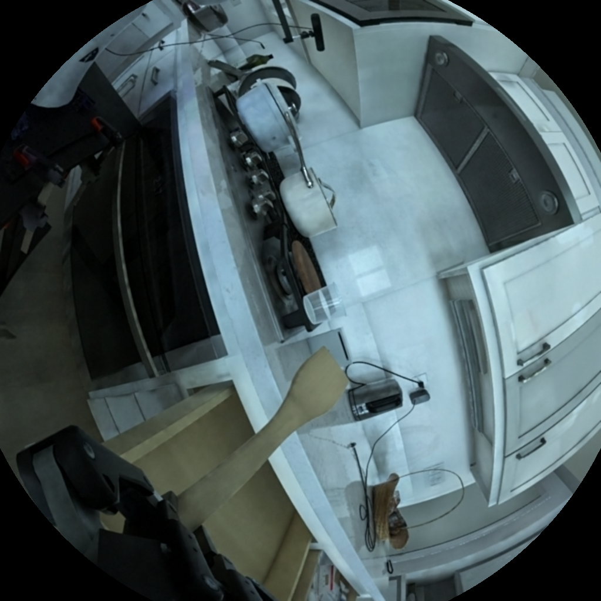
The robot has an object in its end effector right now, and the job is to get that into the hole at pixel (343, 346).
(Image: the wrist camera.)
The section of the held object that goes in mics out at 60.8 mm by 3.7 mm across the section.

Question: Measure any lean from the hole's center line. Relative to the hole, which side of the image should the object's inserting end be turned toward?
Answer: Left

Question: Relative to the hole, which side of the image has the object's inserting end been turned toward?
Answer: Right

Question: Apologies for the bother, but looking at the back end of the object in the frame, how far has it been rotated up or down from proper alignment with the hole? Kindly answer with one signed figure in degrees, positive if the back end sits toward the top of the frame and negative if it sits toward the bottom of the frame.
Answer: -15°

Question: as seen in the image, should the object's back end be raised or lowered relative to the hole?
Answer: it should be raised.

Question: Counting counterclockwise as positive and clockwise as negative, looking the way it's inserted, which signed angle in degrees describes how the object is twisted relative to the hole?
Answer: 16°

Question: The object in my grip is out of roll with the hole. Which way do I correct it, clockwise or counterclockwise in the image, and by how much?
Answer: Clockwise, by 16°.

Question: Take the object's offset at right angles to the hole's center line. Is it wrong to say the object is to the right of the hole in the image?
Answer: No

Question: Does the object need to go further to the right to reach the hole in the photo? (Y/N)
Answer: N

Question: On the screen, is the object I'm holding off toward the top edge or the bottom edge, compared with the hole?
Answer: top

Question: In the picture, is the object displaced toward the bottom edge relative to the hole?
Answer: No

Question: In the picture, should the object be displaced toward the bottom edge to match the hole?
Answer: Yes
